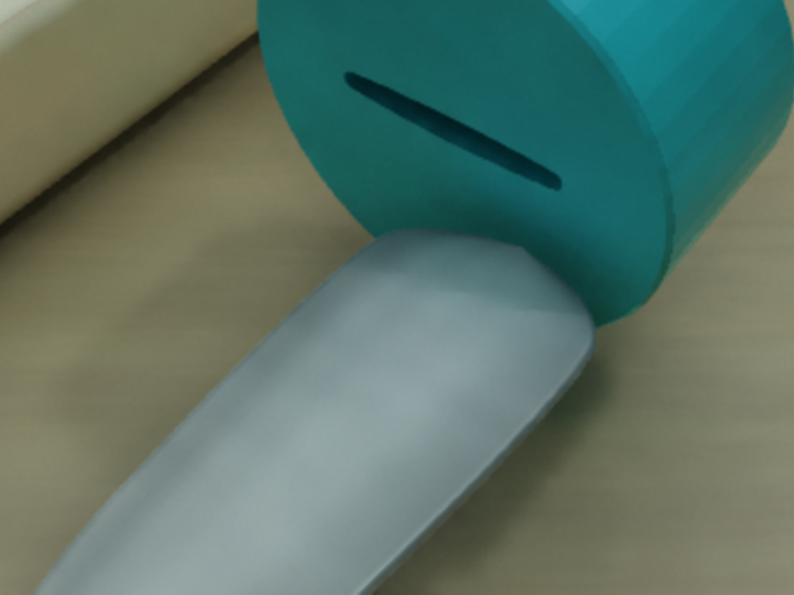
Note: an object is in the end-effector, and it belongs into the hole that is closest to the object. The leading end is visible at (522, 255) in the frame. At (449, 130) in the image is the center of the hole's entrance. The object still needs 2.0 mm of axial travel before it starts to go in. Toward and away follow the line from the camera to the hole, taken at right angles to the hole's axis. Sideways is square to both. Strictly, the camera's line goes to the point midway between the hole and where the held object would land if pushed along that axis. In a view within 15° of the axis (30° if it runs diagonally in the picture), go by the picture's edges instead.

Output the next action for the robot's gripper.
Tilt the object's back end 4° away from the camera, pivoting on its leading end. Move the object 12.0 mm left and 2.5 mm toward the camera. Then push it straight in.
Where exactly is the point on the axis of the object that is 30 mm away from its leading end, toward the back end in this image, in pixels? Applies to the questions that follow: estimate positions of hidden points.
(287, 498)
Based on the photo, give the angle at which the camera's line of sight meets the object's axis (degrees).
53°
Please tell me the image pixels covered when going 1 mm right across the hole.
11.6
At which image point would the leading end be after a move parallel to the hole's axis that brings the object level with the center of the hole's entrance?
(536, 240)
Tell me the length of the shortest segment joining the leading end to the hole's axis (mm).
12.3 mm
